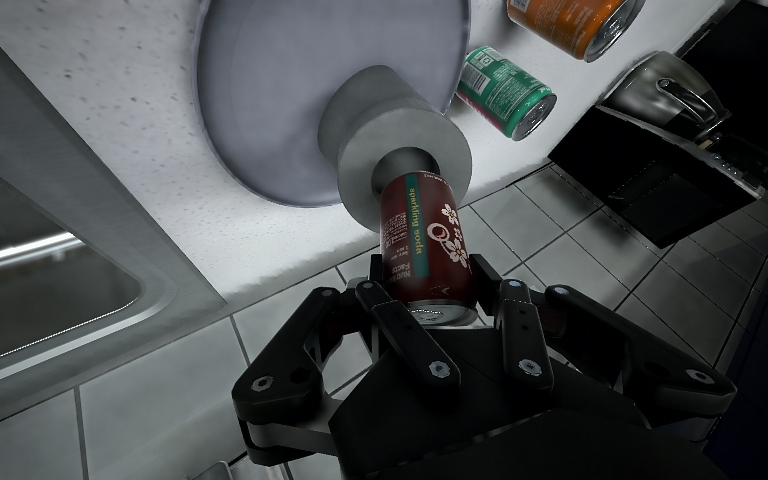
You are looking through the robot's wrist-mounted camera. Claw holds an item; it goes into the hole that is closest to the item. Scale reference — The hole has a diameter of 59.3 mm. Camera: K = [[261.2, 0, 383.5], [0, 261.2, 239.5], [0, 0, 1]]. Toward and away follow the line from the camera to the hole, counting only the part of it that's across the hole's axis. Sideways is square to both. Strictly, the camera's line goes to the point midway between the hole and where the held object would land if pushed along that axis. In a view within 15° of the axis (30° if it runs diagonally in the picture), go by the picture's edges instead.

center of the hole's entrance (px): [405, 182]
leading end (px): [415, 192]
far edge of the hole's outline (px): [417, 209]
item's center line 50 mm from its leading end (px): [420, 243]
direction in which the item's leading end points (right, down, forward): [-0.01, -0.82, 0.58]
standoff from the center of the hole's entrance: 13.5 mm
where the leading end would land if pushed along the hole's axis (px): [411, 185]
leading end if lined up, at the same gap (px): [408, 189]
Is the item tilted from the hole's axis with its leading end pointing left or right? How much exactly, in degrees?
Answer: right, 12°
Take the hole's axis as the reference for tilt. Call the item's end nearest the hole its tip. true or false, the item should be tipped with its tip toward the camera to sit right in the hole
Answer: false
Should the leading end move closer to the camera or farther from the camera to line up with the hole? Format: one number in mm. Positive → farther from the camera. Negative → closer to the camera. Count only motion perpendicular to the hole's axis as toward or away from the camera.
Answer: -5.1
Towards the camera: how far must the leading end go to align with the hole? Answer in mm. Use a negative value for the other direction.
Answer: 5.1
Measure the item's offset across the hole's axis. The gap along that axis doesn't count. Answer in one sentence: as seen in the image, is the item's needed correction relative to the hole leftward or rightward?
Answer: Its needed correction is leftward.
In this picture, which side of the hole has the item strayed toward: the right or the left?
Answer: It has strayed toward the right.
